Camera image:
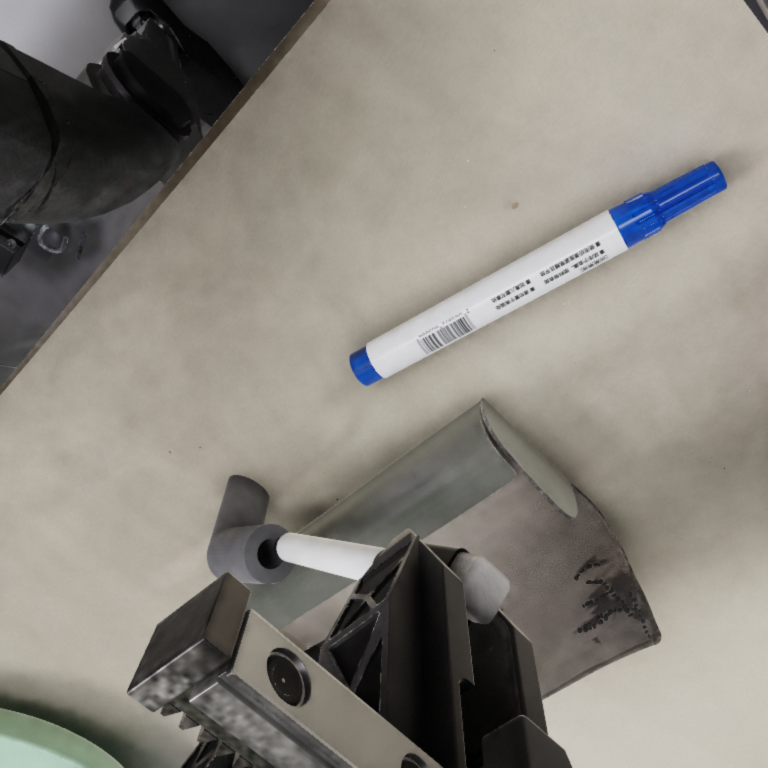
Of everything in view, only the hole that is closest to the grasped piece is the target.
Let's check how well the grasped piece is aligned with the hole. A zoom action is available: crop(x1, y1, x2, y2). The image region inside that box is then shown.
crop(230, 470, 350, 590)
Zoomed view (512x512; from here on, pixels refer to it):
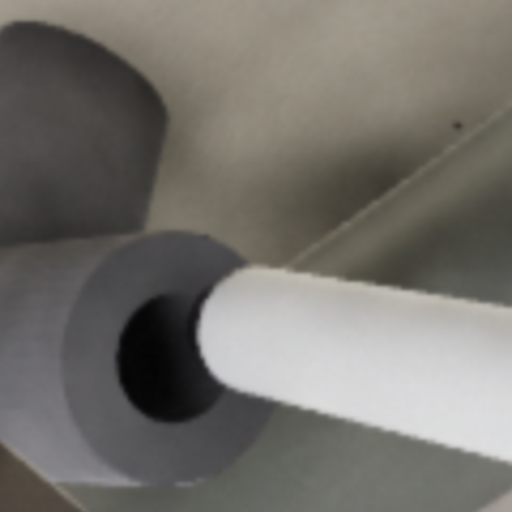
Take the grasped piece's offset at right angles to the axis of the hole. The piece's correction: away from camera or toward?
Toward the camera.
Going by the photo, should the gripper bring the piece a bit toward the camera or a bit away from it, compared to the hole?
A bit toward the camera, 3 mm.
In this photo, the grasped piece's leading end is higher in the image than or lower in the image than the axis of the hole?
higher
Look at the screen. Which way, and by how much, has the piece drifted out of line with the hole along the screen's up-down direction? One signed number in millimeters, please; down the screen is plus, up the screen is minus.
-2 mm
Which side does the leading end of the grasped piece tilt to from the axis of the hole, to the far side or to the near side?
far side
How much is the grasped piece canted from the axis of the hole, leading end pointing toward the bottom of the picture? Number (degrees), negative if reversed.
-5
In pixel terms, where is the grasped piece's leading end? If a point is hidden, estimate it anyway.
(229,323)
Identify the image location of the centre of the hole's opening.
(175,357)
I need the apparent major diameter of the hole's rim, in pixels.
132
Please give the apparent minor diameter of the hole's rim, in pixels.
115
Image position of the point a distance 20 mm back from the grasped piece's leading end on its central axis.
(329,345)
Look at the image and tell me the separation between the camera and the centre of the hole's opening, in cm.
25.0 cm
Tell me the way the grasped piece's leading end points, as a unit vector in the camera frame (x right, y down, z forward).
[-0.48, 0.12, 0.87]
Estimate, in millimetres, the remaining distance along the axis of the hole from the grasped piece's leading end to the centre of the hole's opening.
3 mm
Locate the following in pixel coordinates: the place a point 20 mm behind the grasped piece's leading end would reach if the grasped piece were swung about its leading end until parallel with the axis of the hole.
(355,317)
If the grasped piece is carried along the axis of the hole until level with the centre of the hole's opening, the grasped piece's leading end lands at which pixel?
(213,324)
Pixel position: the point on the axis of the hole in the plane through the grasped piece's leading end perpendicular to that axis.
(191,357)
